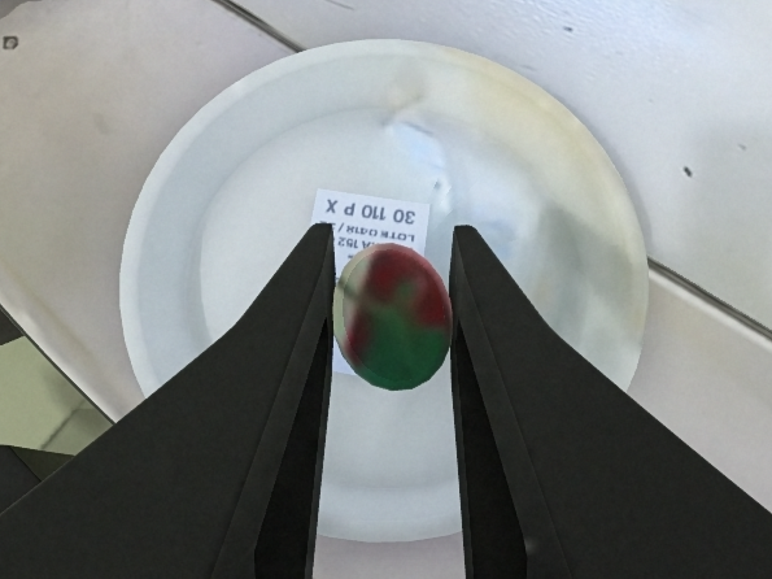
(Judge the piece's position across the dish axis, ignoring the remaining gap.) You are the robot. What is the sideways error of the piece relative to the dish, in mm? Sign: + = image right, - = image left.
+1 mm

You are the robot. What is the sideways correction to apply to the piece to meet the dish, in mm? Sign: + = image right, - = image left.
-1 mm

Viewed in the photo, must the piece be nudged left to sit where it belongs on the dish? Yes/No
Yes

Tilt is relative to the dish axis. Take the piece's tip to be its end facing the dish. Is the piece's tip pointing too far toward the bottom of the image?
No

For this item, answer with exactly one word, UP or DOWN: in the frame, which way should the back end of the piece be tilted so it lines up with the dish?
UP

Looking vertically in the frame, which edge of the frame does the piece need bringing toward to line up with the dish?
The top edge

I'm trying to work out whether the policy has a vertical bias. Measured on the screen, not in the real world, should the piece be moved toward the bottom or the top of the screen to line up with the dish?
Top
